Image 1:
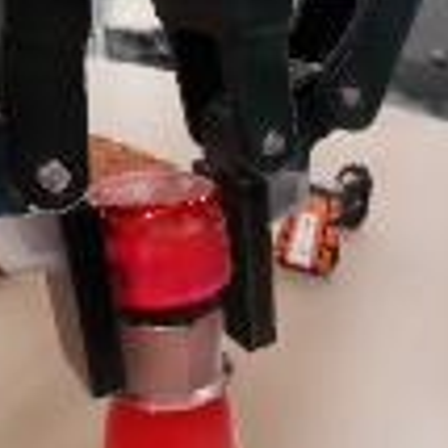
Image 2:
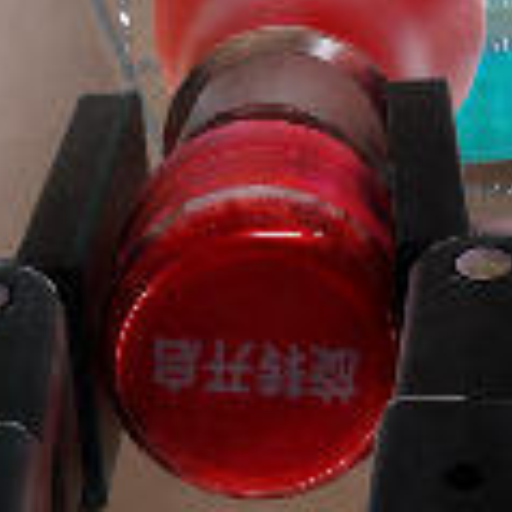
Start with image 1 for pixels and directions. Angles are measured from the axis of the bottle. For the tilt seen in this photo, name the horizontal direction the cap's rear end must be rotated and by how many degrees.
Right, 5°
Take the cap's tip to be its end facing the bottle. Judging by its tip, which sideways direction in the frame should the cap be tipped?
Left
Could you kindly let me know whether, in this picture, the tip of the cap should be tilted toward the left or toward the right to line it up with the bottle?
The tip should be tilted toward the left.
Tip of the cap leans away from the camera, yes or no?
No
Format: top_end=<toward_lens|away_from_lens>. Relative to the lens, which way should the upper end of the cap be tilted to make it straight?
top_end=toward_lens
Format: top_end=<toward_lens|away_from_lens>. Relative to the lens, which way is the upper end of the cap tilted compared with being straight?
top_end=away_from_lens
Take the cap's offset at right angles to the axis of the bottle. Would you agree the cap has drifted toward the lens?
No
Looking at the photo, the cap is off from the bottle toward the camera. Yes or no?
No
